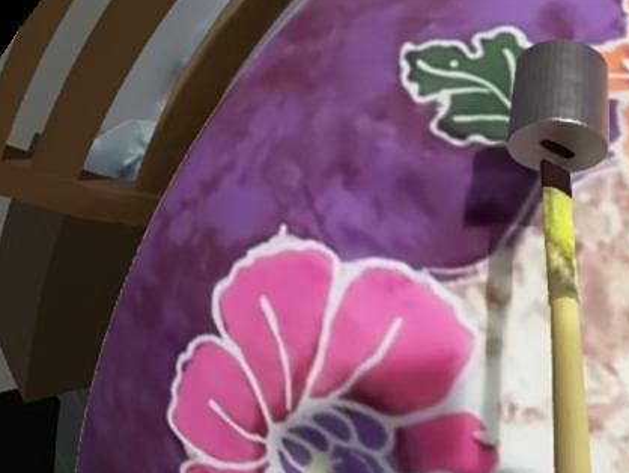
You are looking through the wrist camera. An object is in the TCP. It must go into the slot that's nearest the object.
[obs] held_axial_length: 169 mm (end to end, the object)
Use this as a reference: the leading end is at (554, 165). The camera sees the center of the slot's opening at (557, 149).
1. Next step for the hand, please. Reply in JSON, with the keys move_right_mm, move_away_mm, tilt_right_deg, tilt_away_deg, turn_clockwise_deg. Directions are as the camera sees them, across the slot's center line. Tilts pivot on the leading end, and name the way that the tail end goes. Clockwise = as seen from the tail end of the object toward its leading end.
{"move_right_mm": 0.4, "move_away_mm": -5.9, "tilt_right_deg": -5, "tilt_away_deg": 8, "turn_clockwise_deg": 0}
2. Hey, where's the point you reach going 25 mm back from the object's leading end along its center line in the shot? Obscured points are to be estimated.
(559, 243)
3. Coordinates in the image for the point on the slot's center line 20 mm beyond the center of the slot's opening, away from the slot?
(553, 216)
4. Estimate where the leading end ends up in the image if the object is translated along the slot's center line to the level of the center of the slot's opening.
(555, 160)
